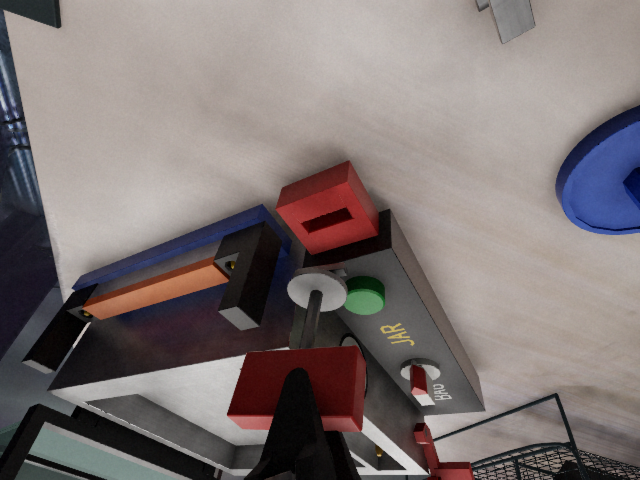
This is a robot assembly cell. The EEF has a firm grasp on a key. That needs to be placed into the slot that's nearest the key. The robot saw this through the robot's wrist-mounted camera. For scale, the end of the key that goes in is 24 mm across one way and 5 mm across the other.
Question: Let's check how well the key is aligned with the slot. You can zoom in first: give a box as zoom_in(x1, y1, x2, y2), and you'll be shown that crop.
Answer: zoom_in(190, 140, 470, 420)
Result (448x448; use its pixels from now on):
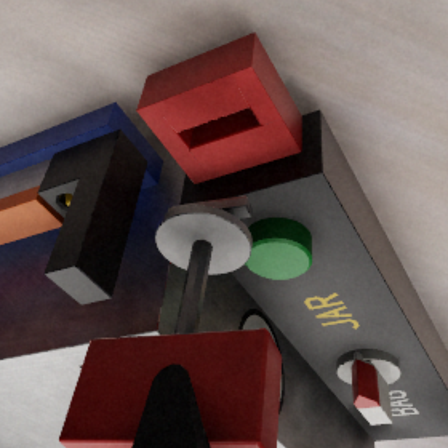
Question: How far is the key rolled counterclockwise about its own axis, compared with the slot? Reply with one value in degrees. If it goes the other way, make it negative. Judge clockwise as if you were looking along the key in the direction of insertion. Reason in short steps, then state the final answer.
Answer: Across its leading end, its midline runs from (173, 209) to (250, 198)
Matched to the slot, that would run from (175, 213) to (247, 194)
So it's rolled about 9° clockwise
Answer: -9
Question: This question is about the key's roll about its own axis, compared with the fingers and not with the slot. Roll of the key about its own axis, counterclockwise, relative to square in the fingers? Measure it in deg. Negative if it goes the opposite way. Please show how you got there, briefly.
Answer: Across its leading end, its midline runs from (173, 209) to (250, 198)
Square in the fingers, that would run from (175, 213) to (247, 194)
So it's rolled about 9° clockwise
Answer: -9
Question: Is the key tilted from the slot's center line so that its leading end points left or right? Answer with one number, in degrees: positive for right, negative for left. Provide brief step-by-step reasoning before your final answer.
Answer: Leading end at (210, 204)
30 mm back along its center line: (193, 293)
If it were straight, that would be at (197, 295)
The difference has a component of 4.2 px left
At about 4.05 px/mm, that's 4.2 / 4.05 = 1.0 mm
Its tail end leans asin(1.0 / 30) = 2° that way, so its leading end points right
Answer: +2
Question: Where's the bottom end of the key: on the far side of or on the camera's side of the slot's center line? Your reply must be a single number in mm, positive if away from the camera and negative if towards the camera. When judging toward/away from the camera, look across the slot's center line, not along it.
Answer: -2.4
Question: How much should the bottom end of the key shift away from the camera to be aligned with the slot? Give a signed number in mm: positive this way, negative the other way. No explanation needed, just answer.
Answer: +2.4
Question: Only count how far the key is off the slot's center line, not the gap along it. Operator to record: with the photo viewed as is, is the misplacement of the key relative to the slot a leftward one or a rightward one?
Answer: Rightward
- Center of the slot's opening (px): (218, 129)
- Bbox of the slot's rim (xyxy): [177, 108, 260, 148]
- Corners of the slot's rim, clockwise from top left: (177, 133), (249, 108), (260, 125), (189, 148)
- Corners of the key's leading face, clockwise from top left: (170, 204), (247, 193), (252, 203), (176, 214)
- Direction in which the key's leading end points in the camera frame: [0.15, -0.68, 0.72]
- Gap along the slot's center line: 34.3 mm
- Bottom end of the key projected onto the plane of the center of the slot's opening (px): (222, 124)
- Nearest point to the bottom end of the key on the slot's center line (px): (206, 208)
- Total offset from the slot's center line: 2.7 mm
